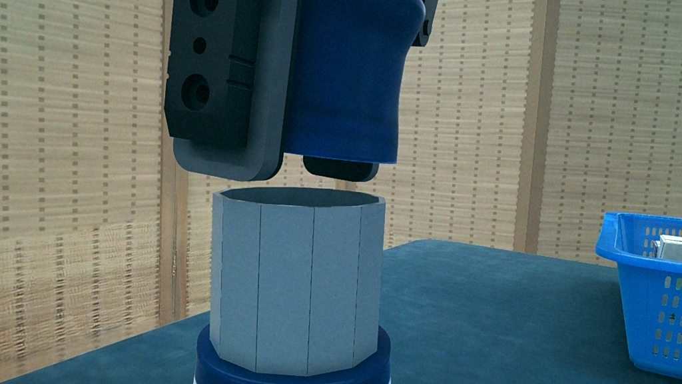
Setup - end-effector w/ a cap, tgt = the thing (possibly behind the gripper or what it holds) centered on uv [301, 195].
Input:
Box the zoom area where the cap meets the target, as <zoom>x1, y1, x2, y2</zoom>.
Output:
<zoom>220, 0, 540, 320</zoom>
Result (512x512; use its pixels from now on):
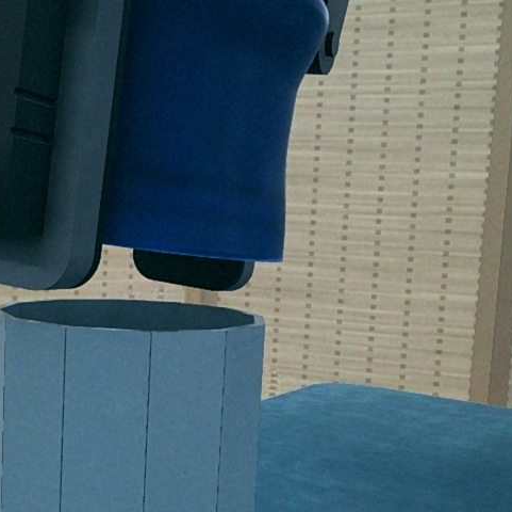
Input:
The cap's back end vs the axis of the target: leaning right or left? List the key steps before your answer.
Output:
Lower end at [130, 239]
30 mm back along its center line: [155, 38]
If it were straight, that would be at [138, 37]
The difference has a component of 16.9 px right
At about 6.73 px/mm, that's 16.9 / 6.73 = 2.5 mm
Its back end leans asin(2.5 / 30) = 5° that way, so its lower end points left
Final answer: right
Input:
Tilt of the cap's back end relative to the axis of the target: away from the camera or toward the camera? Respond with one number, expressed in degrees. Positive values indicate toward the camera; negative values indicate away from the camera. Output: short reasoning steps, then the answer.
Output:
If it were straight, the cap would be seen about 89° from end-on
It's seen about 87° from end-on
Its back end leans 89 - 87 = 2° toward the camera, so its lower end points away from the camera
Final answer: 2
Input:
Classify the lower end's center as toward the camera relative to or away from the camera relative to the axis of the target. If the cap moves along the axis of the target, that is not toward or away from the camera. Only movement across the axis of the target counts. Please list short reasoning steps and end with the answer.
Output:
Lower end at [130, 239], target at [130, 312]
Gap along the axis ≈ 10.7 mm
Pushed straight on, it lands at [127, 308]
Its miss has a component of 3.7 px away from the camera
Scale that way ≈ 0.74 px/mm
Offset = 3.7 / 0.74 = 5.0 mm
Final answer: away
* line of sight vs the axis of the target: 83 deg
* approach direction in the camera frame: [-0.05, 0.99, 0.10]
